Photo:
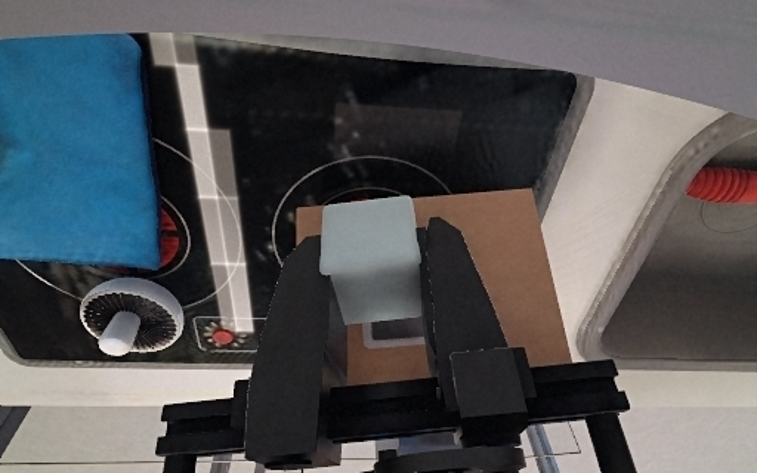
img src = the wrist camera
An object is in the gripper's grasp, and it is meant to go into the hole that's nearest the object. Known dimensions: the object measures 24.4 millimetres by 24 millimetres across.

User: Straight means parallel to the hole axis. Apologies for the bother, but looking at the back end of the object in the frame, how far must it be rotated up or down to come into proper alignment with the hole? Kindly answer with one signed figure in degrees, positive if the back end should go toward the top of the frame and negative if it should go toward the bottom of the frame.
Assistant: -21°
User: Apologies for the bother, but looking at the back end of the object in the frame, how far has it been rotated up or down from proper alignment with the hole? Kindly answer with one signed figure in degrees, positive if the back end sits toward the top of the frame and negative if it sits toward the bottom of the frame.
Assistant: +21°
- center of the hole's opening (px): (408, 297)
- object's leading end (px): (379, 288)
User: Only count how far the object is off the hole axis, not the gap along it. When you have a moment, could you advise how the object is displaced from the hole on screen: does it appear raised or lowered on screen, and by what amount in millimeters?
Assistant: Lowered, 4 mm
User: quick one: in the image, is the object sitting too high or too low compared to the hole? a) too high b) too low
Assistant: b
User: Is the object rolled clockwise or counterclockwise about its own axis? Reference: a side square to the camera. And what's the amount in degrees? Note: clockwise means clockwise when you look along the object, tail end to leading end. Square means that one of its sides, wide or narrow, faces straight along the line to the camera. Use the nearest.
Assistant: 6 degrees clockwise
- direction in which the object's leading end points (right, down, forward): [0.12, 0.69, 0.72]
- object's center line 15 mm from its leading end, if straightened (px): (376, 271)
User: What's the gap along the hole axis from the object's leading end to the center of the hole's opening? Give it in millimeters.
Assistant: Hard to tell from nearly end-on: probably 22 to 39 mm. A side view would settle it.
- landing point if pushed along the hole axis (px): (382, 310)
